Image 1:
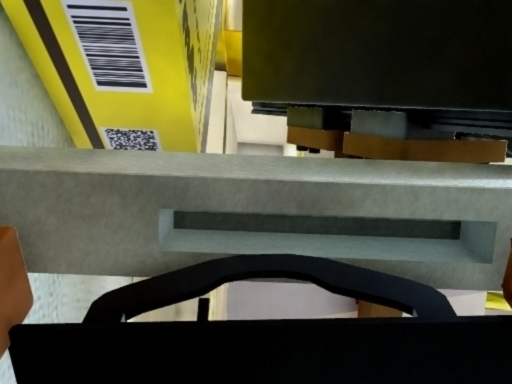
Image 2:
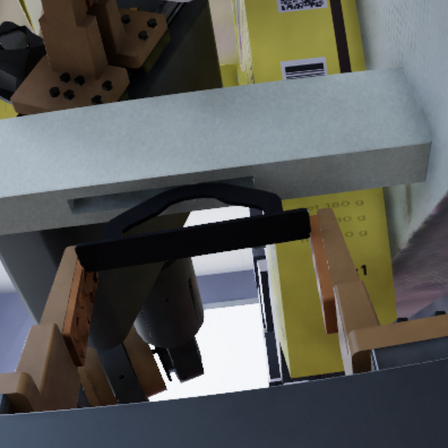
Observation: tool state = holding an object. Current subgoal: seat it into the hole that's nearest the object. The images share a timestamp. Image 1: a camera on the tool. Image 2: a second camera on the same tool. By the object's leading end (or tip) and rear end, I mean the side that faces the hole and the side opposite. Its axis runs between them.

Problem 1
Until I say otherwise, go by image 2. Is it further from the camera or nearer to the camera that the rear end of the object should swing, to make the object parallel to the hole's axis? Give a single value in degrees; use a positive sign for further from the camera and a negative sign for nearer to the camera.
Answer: 12

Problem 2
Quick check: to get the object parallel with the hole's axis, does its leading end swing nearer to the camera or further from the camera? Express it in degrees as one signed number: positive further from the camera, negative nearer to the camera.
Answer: -12
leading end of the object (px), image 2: (191, 186)
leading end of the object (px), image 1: (266, 257)
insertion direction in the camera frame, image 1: [0.01, -0.18, 0.98]
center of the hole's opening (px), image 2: (160, 195)
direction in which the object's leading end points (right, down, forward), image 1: [0.00, -0.38, 0.92]

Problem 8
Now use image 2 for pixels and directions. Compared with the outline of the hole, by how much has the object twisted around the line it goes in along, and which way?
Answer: Anticlockwise, 3°.

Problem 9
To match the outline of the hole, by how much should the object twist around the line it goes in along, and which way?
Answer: Clockwise, 3°.
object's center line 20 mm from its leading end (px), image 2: (192, 231)
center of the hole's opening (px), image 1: (326, 236)
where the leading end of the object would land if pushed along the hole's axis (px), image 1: (266, 255)
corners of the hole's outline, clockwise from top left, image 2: (66, 199), (253, 175), (255, 191), (72, 214)

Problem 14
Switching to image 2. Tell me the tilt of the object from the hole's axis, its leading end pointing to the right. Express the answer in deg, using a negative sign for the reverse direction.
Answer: 2

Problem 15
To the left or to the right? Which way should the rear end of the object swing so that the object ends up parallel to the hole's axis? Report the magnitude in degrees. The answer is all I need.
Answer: right, 2°
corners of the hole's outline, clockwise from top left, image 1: (158, 208), (497, 221), (492, 263), (158, 250)
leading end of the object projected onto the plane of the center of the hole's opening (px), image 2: (191, 183)

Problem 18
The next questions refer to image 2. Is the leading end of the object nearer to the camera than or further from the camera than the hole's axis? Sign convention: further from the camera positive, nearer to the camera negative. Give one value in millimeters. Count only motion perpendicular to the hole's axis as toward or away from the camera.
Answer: -4.9

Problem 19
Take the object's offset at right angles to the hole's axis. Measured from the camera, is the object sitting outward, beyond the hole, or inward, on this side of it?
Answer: Inward
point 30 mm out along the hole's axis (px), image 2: (163, 279)
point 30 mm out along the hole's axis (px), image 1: (359, 308)
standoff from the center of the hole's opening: 1.2 mm
